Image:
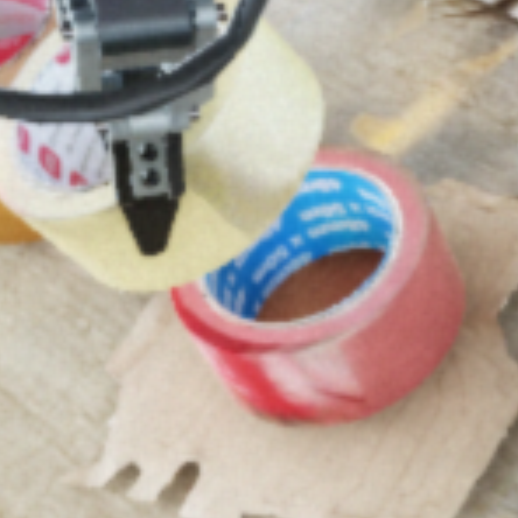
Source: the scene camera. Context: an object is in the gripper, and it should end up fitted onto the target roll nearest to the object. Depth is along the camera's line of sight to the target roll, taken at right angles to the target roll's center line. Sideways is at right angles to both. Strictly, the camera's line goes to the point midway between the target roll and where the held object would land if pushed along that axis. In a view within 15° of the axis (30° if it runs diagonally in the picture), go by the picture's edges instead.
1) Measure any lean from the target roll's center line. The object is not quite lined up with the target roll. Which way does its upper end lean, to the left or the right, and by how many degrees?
To the left, 14°
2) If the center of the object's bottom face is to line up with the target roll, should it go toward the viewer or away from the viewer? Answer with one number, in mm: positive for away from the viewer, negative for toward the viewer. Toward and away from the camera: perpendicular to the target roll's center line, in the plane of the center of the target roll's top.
12.9
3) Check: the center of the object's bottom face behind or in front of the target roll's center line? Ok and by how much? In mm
12.9 mm in front
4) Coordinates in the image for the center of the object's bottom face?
[198, 165]
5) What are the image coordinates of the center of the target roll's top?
[298, 243]
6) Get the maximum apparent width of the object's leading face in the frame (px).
299
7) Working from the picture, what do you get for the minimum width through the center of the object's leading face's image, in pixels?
183
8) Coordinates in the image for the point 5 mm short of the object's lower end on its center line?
[189, 157]
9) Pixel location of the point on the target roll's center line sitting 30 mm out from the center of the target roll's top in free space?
[270, 192]
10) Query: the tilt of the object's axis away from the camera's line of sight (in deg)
52
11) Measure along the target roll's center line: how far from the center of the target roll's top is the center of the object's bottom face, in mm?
69.4 mm
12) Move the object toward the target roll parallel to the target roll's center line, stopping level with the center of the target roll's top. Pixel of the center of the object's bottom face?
[268, 288]
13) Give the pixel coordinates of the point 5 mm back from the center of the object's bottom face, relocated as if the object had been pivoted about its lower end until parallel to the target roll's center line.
[192, 155]
